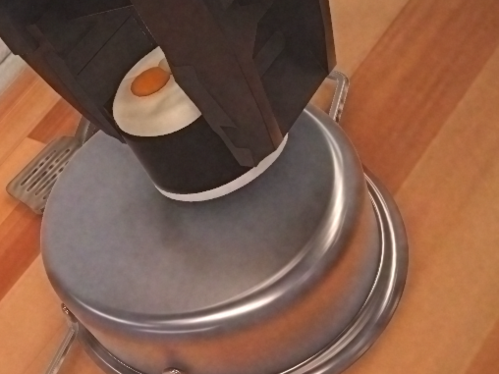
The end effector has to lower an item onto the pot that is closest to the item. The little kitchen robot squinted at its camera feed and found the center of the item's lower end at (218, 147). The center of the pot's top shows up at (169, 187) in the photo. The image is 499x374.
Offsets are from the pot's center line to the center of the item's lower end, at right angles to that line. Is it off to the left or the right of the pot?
right
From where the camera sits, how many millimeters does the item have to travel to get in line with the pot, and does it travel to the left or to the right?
15.3 mm, to the left
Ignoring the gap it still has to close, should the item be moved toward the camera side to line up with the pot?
No
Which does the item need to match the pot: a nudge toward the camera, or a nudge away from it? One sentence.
It needs a nudge away from the camera.
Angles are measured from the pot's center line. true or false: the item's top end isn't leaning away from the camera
false
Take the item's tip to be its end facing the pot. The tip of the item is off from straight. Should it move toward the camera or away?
away
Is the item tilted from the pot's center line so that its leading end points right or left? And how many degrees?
3 degrees right
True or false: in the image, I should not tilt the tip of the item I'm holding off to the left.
False
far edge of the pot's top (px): (132, 105)
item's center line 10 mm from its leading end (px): (201, 118)
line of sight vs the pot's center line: 43 degrees
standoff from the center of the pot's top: 8.7 mm
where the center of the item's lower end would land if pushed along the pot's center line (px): (228, 169)
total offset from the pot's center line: 15.6 mm
